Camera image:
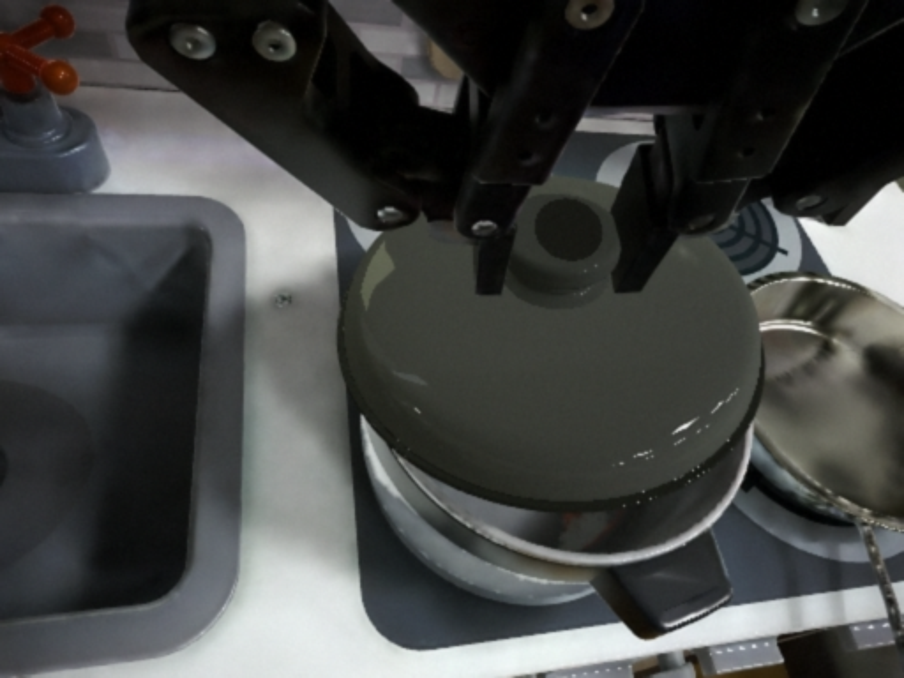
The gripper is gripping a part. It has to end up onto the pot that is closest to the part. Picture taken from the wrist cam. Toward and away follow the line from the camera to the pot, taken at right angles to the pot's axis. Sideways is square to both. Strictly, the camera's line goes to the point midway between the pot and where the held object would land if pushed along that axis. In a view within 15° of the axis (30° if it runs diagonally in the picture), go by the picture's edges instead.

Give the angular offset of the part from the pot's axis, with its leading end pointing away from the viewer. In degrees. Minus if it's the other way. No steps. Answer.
-0.9

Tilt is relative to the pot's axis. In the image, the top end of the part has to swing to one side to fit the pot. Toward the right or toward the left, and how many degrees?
Toward the right, 12.7°

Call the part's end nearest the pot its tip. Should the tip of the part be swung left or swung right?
It should be swung left.

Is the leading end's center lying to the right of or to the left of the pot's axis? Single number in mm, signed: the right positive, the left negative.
-10.6

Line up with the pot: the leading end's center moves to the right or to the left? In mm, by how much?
Right, 10.6 mm

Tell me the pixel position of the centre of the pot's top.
(565, 359)

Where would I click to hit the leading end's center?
(545, 323)

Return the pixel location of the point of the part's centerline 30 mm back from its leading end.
(557, 244)

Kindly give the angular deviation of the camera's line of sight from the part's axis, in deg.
43.3°

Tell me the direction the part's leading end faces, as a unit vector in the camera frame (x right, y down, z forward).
[0.00, 0.66, 0.75]

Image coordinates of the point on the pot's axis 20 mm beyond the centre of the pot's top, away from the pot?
(588, 322)

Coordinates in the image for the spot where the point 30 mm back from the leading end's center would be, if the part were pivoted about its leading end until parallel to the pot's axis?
(580, 256)

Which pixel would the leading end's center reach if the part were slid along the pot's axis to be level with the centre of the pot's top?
(531, 349)
